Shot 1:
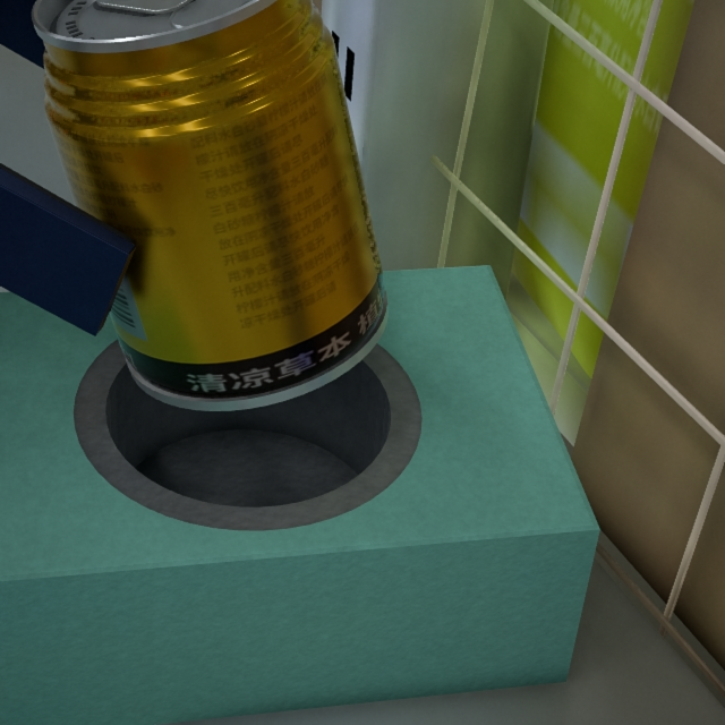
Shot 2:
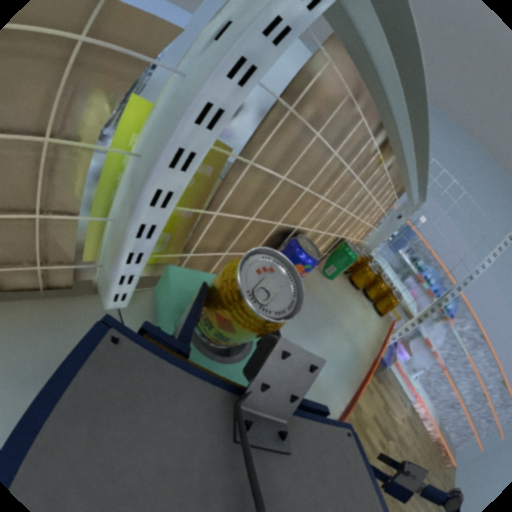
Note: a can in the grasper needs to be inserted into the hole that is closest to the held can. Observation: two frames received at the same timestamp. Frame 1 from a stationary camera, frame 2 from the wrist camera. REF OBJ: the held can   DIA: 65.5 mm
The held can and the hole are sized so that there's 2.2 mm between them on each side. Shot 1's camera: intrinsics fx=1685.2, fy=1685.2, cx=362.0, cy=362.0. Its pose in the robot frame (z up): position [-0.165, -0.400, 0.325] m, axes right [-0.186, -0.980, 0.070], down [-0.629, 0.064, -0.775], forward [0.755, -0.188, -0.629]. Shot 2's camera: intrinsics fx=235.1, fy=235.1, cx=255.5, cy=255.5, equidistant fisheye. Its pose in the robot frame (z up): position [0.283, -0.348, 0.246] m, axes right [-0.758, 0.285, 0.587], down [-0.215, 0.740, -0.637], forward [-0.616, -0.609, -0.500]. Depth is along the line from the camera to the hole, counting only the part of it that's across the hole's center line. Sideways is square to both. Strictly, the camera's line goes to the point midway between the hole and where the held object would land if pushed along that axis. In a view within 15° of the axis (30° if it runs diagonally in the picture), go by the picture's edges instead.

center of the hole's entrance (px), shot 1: [249, 407]
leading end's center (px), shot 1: [257, 331]
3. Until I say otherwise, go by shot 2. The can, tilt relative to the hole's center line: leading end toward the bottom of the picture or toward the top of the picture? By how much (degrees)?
up, 6 degrees
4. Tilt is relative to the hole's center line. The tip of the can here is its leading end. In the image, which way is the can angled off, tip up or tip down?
Tip up
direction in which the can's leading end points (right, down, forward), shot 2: [-0.53, 0.47, 0.70]
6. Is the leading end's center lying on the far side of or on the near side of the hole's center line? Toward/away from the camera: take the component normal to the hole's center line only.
near side
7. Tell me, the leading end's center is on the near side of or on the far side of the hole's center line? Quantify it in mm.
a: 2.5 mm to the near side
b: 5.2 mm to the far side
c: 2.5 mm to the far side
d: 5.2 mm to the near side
d
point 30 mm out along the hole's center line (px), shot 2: [235, 313]
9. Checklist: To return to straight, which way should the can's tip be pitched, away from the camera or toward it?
The tip should be pitched 14° toward the camera.
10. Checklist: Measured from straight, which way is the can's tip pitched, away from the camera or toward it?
The tip is pitched 14° away from the camera.
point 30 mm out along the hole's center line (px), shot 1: [252, 311]
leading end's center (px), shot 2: [221, 316]
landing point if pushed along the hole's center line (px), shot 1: [255, 384]
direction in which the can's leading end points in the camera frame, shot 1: [0.19, 0.81, 0.55]
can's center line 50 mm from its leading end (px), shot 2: [245, 301]
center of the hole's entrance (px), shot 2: [221, 327]
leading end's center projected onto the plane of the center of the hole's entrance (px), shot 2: [213, 324]
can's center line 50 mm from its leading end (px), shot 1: [209, 150]
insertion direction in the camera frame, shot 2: [-0.59, 0.64, 0.50]
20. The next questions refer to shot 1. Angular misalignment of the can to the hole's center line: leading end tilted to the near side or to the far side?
near side
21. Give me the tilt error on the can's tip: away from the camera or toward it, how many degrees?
Toward the camera, 5°
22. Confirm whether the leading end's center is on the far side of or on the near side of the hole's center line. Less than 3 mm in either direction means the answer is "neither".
far side
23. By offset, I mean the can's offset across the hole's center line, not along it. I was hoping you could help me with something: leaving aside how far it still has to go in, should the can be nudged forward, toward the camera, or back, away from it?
forward
